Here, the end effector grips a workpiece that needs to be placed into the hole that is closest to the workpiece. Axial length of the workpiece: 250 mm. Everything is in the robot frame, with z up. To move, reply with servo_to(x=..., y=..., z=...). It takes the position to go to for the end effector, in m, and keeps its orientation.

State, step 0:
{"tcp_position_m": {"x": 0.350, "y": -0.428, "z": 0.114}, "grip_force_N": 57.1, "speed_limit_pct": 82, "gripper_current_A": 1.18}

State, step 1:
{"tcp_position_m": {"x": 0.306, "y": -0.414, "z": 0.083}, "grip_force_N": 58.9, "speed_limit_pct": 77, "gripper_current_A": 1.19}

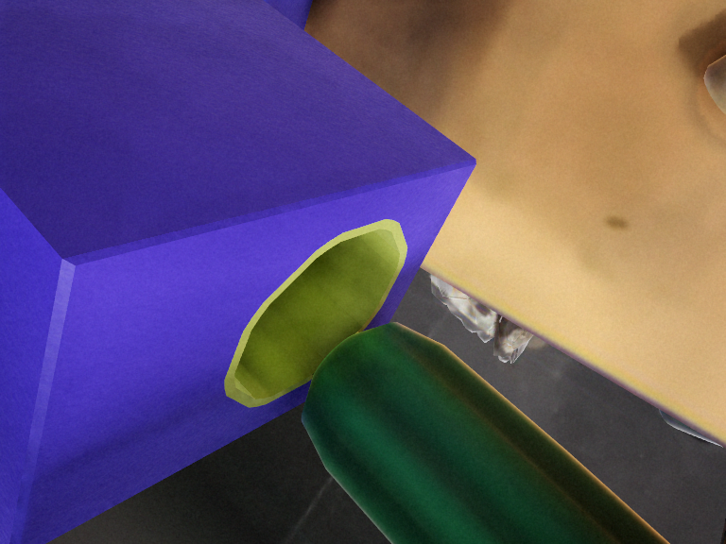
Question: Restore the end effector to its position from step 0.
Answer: servo_to(x=0.350, y=-0.428, z=0.114)
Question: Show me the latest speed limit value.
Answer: 77%
